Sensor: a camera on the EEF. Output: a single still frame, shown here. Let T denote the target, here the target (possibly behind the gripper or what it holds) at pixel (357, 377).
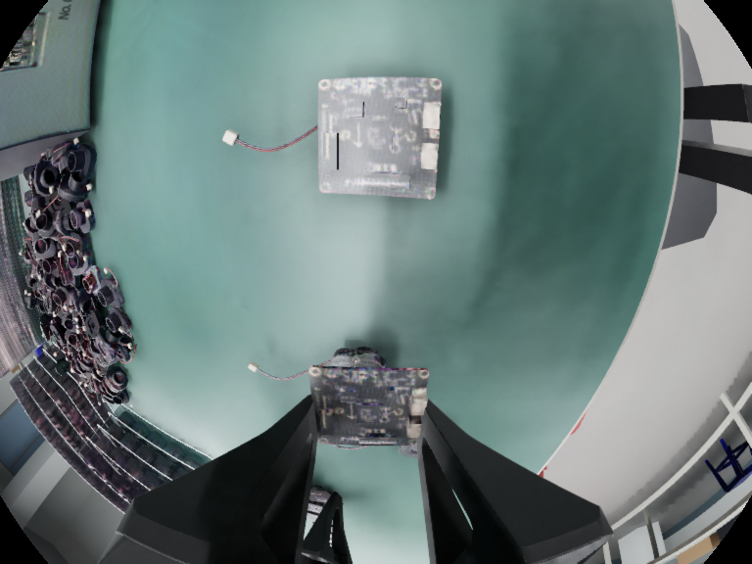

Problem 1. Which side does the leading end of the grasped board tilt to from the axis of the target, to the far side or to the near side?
far side

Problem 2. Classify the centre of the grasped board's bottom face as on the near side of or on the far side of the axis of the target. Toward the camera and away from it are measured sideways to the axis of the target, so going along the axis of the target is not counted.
near side

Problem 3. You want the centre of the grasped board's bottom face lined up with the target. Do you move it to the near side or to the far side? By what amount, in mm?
far side, 15.8 mm

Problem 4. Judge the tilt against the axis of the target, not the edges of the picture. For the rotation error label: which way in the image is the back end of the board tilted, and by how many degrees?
Right, 10°

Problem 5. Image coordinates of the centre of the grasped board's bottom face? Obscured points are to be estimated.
(367, 408)

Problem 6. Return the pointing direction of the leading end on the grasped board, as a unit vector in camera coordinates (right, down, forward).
[-0.01, -0.35, 0.94]

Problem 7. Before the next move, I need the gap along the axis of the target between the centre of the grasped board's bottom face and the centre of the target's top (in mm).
28.2 mm
